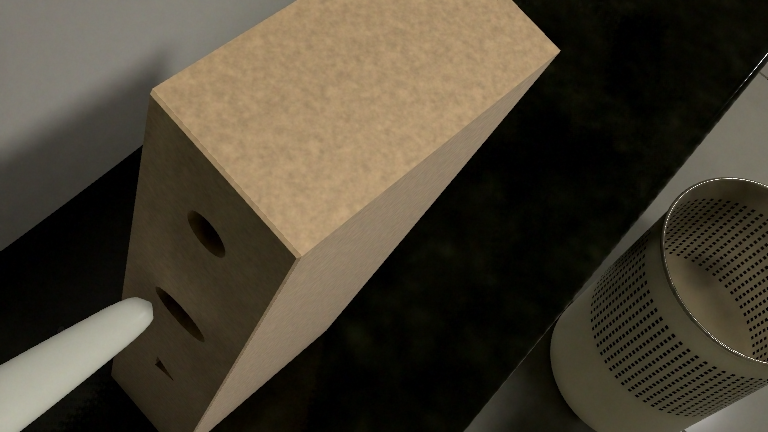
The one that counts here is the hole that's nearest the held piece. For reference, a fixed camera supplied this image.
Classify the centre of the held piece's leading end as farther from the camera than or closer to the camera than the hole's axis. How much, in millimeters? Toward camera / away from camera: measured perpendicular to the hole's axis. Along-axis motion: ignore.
1.4 mm farther

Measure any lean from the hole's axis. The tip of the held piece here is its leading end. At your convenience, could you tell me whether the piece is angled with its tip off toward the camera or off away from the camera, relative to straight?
Away

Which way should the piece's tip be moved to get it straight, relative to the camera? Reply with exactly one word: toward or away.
toward

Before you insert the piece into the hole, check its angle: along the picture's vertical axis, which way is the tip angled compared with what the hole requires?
Down
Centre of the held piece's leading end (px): (150, 304)
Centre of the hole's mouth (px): (179, 314)
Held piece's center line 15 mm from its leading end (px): (84, 348)
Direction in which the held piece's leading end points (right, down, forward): [0.62, -0.46, 0.63]
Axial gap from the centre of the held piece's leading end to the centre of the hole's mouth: 2.8 mm
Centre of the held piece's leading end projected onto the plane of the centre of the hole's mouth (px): (162, 295)
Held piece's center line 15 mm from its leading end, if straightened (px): (83, 354)
